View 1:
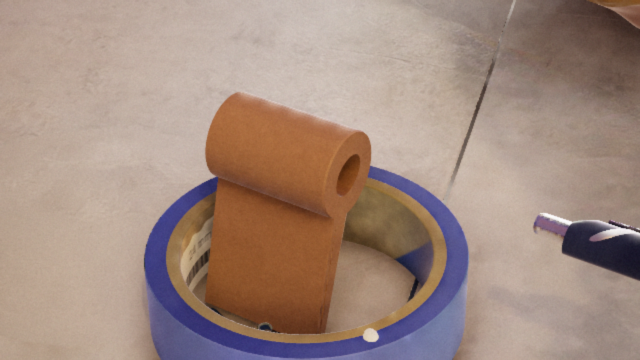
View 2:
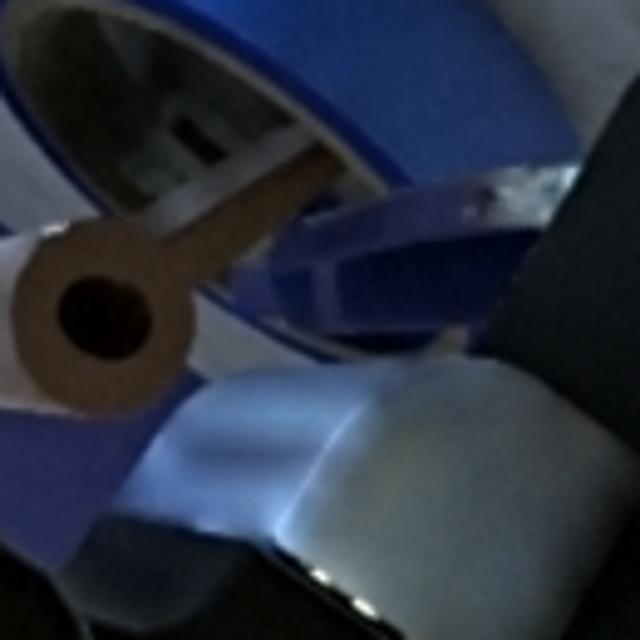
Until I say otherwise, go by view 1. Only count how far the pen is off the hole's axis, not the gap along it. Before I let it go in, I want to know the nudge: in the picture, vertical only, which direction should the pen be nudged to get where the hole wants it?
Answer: Down

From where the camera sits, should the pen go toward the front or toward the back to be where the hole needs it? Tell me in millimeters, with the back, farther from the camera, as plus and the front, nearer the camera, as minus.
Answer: -3 mm

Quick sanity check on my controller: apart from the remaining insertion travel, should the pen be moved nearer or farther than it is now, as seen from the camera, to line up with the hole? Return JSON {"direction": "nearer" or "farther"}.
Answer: {"direction": "nearer"}

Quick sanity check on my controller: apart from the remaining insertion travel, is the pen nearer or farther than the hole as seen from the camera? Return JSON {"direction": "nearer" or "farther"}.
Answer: {"direction": "farther"}
